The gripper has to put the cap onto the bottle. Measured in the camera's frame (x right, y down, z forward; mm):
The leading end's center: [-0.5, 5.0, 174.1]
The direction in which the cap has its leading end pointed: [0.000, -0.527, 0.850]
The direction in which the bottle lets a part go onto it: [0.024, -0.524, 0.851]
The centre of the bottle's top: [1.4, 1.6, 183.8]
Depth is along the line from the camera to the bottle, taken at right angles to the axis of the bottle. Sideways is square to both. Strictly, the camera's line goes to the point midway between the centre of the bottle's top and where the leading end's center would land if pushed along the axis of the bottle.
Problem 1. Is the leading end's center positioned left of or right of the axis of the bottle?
left
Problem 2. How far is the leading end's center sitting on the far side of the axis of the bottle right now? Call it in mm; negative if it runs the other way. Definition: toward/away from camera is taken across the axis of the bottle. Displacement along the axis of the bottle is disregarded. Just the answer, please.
-2.1
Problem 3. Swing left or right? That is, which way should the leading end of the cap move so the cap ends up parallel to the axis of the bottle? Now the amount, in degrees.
right, 1°
